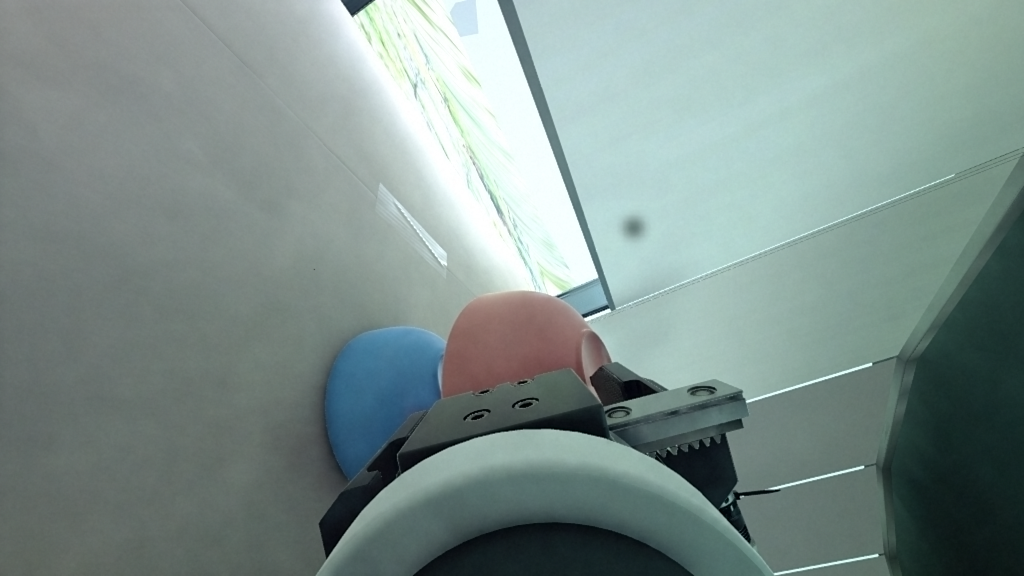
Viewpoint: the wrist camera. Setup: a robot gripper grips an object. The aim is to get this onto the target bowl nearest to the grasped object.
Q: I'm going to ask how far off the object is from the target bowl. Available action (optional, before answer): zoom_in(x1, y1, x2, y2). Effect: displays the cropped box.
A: zoom_in(360, 210, 680, 530)
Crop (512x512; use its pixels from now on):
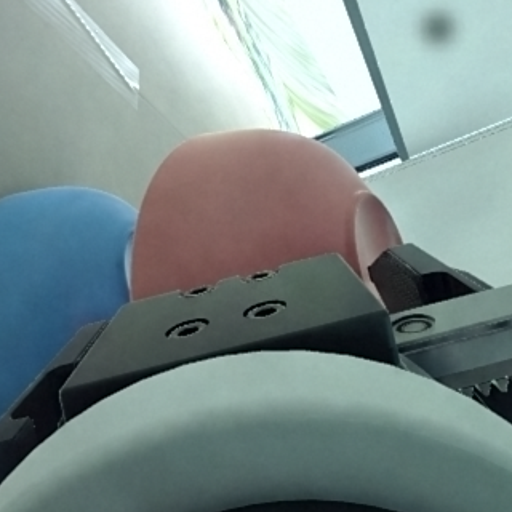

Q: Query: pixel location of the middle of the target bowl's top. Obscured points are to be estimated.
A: (155, 279)

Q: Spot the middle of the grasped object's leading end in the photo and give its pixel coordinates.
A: (251, 289)

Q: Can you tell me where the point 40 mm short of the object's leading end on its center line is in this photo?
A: (340, 273)

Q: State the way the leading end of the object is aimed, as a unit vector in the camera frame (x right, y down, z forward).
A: [-0.81, 0.31, 0.50]

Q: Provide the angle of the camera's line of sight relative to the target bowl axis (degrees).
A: 62°

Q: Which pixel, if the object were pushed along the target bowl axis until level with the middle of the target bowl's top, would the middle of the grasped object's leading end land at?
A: (140, 329)

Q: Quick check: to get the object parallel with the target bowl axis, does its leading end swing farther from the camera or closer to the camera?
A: closer

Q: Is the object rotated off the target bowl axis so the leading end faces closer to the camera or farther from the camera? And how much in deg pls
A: farther, 16°

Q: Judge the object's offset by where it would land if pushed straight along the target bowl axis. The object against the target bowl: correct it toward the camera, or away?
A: away

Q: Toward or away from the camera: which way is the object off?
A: Toward the camera

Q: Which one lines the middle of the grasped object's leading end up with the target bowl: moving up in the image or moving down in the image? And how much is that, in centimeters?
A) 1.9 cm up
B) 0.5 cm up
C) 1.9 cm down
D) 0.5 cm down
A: A

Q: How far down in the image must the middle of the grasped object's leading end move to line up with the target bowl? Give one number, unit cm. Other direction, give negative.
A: -1.9

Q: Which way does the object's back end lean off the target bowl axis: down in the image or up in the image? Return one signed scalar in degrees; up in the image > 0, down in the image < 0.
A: -7

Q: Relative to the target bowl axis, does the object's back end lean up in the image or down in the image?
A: down
